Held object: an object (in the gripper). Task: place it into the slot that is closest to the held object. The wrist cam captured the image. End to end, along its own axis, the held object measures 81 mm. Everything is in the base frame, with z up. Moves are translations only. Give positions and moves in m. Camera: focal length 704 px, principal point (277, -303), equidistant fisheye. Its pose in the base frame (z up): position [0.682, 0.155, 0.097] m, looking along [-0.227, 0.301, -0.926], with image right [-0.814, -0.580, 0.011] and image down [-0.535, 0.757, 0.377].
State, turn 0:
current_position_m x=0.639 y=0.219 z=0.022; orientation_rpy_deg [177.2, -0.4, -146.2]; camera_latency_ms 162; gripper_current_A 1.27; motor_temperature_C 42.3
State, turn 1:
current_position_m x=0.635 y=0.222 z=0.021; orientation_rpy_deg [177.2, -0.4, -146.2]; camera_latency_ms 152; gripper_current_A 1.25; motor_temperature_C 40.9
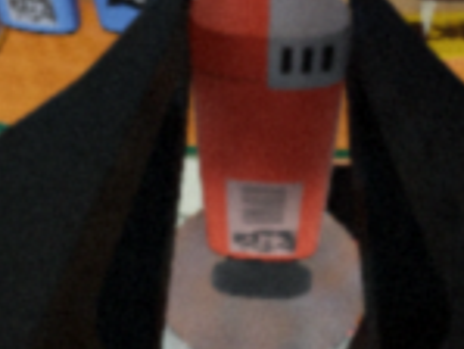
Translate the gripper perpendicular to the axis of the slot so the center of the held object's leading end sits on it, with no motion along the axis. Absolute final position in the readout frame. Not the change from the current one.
x=0.635 y=0.222 z=0.020
